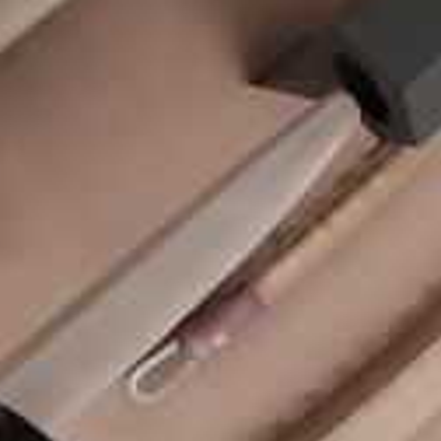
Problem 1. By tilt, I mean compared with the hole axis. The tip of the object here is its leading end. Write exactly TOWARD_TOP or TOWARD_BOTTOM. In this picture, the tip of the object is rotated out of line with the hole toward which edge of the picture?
TOWARD_TOP
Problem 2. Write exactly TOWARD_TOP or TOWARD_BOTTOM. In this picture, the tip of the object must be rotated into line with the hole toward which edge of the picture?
TOWARD_BOTTOM
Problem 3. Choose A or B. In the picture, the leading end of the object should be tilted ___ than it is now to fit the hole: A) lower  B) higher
A
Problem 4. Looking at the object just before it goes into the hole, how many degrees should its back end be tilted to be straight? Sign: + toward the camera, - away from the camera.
-8°
